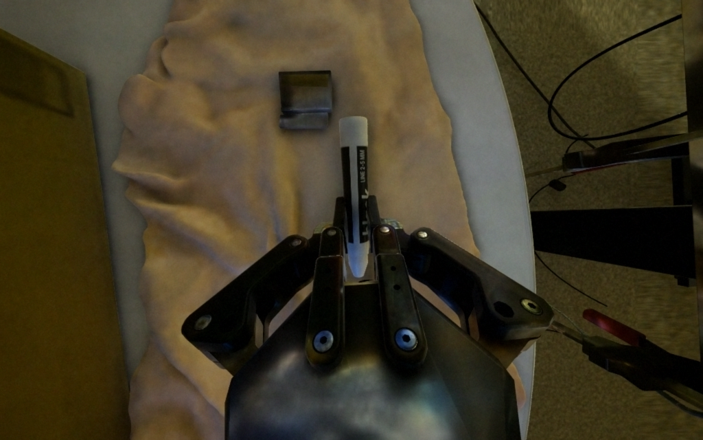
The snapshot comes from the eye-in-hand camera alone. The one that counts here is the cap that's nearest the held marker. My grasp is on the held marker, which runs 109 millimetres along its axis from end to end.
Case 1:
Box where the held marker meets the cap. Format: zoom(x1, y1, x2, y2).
zoom(330, 200, 430, 300)
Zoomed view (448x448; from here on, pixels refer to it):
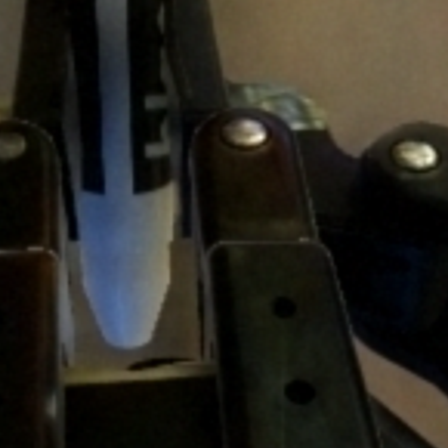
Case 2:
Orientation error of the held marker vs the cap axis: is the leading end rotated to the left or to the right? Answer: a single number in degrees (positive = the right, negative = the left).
1
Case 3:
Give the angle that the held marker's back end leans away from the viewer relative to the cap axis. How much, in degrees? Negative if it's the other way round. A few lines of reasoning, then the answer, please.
If it were straight, the held marker would be seen about 75° from end-on
It's seen about 61° from end-on
Its back end leans 75 - 61 = 14° toward the viewer, so its leading end points away from the viewer
So: -14
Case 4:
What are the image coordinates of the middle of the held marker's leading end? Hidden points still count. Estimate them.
(127, 335)
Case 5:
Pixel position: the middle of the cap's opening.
(170, 370)
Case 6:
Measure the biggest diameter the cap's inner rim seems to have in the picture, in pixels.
85 px
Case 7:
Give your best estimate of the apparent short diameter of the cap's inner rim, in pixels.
25 px
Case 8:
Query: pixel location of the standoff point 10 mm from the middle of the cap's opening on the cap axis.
(169, 312)
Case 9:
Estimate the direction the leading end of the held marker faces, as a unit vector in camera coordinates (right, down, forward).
[0.04, 0.97, 0.25]
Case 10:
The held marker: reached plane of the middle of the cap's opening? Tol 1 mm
No
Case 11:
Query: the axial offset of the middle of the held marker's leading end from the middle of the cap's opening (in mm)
6.6 mm
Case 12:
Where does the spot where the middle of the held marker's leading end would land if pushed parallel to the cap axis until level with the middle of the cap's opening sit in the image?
(128, 374)
